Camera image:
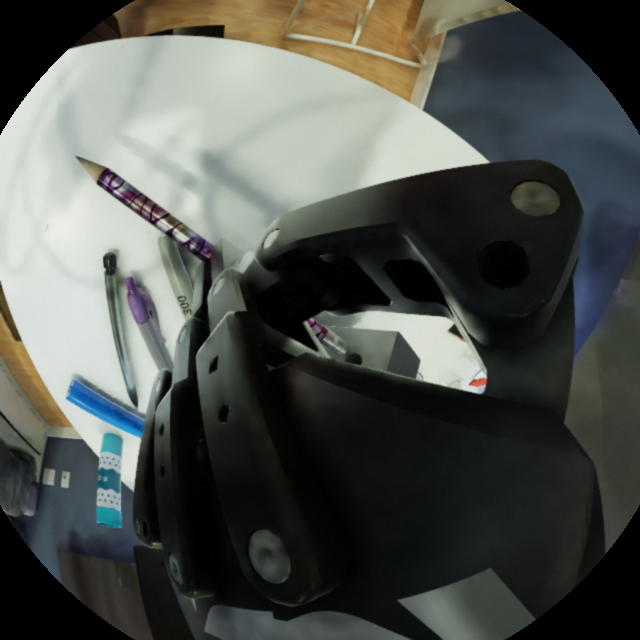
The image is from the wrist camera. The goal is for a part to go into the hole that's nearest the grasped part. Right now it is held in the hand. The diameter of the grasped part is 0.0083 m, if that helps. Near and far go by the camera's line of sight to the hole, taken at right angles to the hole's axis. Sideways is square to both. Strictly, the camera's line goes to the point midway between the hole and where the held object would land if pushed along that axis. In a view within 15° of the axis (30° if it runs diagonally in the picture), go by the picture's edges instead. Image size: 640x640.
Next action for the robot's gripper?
Swing the part's tail end 6.8 degrees closer to the camera, pivoting on its leading end. Shift the part 3.1 mm down in the image and 8.5 mm closer to the camera. Then guide it straight in.
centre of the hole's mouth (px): (352, 362)
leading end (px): (343, 349)
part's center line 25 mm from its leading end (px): (313, 328)
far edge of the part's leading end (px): (339, 346)
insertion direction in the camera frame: [0.58, 0.48, 0.65]
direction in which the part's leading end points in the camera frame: [0.66, 0.49, 0.56]
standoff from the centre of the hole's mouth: 3.3 mm
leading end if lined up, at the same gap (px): (349, 360)
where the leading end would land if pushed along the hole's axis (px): (346, 351)
